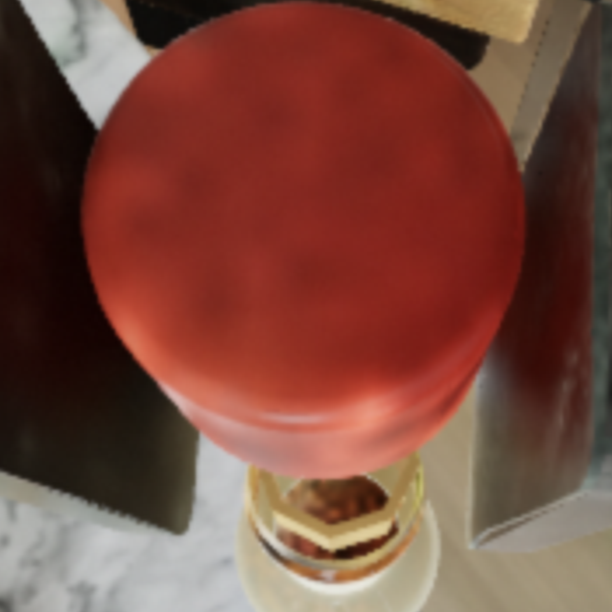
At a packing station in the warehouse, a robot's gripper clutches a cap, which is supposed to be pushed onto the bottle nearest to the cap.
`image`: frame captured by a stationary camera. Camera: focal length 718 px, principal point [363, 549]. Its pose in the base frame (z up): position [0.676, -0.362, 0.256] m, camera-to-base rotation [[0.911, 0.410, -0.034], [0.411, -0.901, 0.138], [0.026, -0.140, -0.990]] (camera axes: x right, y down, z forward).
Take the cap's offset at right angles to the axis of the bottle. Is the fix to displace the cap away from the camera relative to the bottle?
No
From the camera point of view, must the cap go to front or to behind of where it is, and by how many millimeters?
To front, 2 mm
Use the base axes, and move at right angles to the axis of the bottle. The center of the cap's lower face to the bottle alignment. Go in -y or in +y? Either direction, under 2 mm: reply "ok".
ok
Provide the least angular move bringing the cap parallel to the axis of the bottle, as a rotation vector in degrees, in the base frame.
[-1, 0, 0]
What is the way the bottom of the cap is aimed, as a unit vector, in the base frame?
[0.00, 0.03, -1.00]
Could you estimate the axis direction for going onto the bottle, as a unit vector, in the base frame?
[0.00, 0.00, -1.00]
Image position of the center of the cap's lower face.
[319, 311]
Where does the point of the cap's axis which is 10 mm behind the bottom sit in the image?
[311, 235]
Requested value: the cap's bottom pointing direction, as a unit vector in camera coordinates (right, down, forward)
[-0.02, 0.12, 0.99]
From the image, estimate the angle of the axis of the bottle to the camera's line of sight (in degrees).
15°
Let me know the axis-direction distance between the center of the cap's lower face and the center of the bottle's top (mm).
33 mm
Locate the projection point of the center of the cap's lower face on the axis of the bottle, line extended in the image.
[331, 332]
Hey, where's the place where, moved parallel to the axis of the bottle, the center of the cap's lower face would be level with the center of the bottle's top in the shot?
[329, 442]
